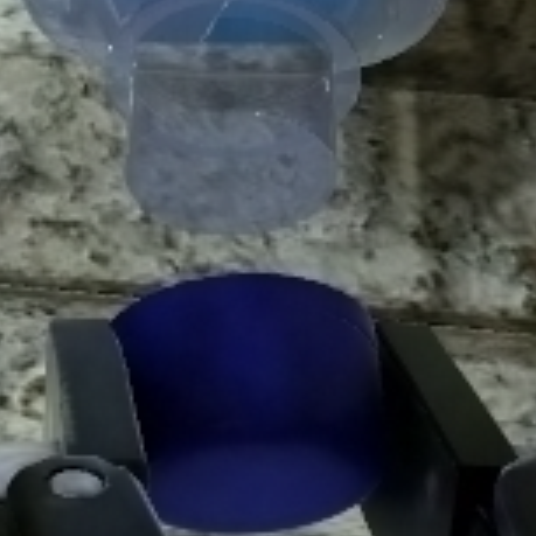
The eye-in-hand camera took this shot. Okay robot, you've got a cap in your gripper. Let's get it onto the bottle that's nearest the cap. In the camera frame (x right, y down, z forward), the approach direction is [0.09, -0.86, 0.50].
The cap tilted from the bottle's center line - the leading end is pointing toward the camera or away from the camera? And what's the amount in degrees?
Away, 1°
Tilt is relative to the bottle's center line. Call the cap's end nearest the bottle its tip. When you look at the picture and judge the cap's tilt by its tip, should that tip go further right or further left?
The tip should go further right.
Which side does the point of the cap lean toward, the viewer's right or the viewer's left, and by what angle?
The viewer's left, 5°
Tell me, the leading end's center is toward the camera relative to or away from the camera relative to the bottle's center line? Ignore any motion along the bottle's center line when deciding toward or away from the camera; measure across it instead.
Away
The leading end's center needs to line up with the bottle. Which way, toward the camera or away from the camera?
Toward
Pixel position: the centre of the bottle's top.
[229, 176]
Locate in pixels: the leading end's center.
[235, 342]
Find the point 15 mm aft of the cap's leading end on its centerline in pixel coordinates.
[246, 462]
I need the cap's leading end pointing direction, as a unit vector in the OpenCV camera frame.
[0.00, -0.85, 0.52]
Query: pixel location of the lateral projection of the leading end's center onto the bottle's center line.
[227, 331]
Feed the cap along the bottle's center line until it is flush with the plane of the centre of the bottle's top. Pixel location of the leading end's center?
[237, 188]
